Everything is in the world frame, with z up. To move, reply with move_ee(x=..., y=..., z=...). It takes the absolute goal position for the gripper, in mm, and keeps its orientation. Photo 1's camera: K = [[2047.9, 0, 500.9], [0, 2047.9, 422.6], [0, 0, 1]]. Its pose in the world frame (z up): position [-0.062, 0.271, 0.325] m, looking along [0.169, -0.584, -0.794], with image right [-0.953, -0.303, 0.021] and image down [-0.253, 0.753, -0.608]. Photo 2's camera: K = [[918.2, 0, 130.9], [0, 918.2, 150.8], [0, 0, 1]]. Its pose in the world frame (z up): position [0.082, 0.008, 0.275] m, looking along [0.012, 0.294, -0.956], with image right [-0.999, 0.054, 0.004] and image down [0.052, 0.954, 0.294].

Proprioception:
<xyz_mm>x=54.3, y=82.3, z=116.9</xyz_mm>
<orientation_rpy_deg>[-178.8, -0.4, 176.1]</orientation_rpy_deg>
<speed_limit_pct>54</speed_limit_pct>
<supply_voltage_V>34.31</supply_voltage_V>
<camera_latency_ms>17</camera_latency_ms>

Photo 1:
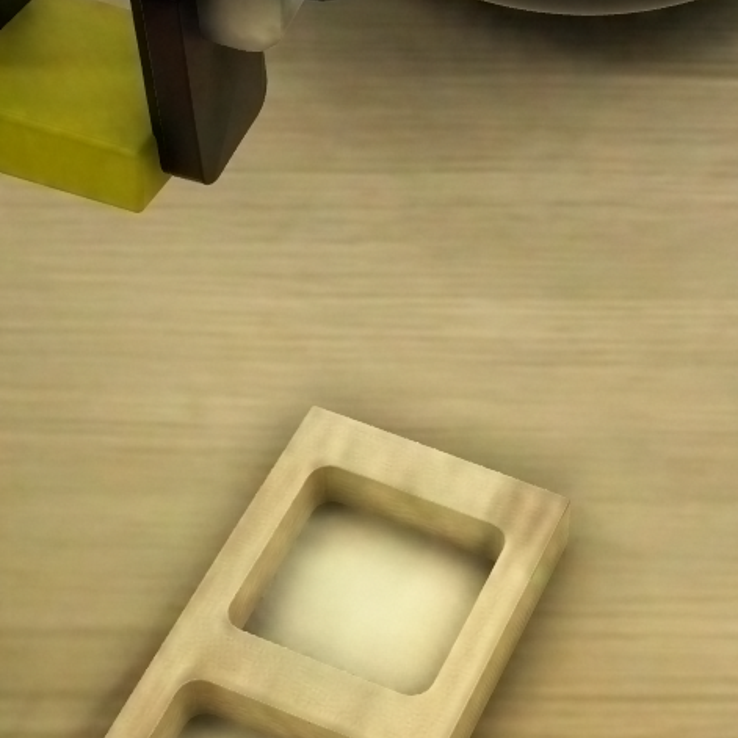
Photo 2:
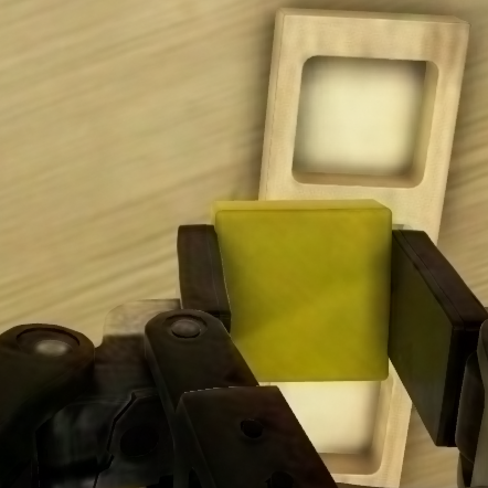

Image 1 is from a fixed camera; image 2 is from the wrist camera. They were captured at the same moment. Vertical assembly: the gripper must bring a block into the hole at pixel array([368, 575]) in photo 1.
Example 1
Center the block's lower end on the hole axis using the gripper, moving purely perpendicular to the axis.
move_ee(x=15.9, y=81.0, z=116.9)
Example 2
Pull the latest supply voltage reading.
34.31 V
